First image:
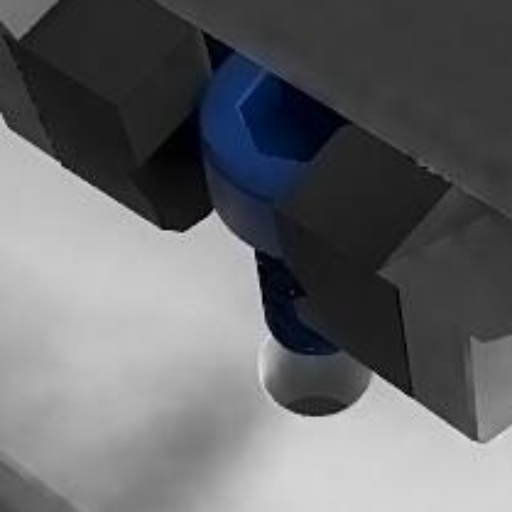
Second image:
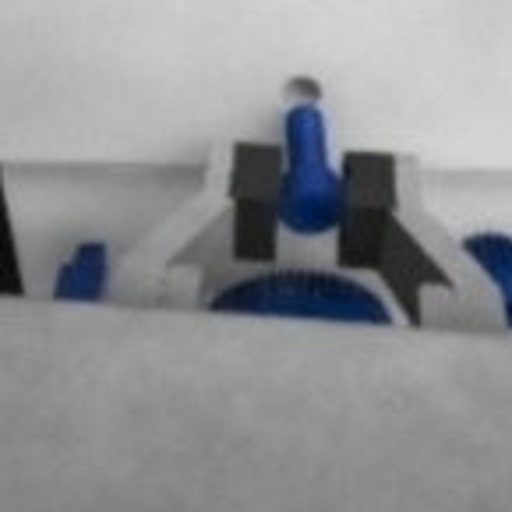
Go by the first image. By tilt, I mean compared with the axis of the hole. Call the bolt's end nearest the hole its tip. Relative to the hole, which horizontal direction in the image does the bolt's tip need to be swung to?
Left
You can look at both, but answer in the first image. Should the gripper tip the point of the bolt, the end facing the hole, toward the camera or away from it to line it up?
Toward the camera
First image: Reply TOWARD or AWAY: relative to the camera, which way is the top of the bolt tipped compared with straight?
TOWARD
